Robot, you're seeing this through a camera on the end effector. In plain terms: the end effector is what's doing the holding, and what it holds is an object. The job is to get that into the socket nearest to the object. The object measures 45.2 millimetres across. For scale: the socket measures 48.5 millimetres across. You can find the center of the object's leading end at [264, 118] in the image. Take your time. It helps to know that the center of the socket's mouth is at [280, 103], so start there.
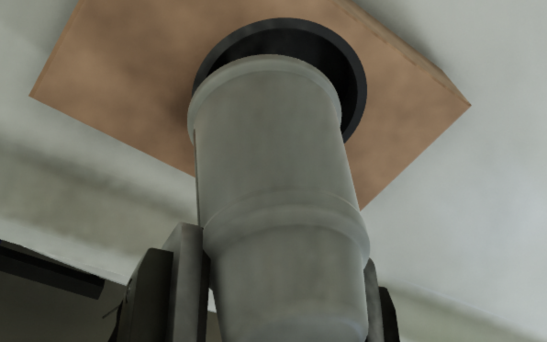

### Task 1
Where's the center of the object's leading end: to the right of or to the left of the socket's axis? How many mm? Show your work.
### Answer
Leading end at [264, 118], socket at [280, 103]
Gap along the axis ≈ 7.8 mm
Pushed straight in, it lands at [262, 105]
Its miss has a component of 18.2 px to the left
Scale that way ≈ 3.24 px/mm
Offset = 18.2 / 3.24 = 5.6 mm
Answer: 5.6 mm left
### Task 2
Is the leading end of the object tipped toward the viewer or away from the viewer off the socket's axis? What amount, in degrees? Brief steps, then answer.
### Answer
Leading end at [264, 118]
50 mm back along its center line: [284, 259]
If it were straight, that would be at [284, 239]
The difference has a component of 21.4 px away from the viewer
At about 3.15 px/mm, that's 21.4 / 3.15 = 6.8 mm
Its back end leans asin(6.8 / 50) = 8° that way, so its leading end points toward the viewer
Answer: 8° toward
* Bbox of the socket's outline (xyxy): [201, 28, 357, 165]
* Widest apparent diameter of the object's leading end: 152 px
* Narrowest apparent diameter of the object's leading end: 118 px
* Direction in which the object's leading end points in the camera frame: [-0.09, -0.69, 0.72]
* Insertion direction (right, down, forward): [-0.09, -0.59, 0.80]
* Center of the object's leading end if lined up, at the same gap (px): [283, 116]
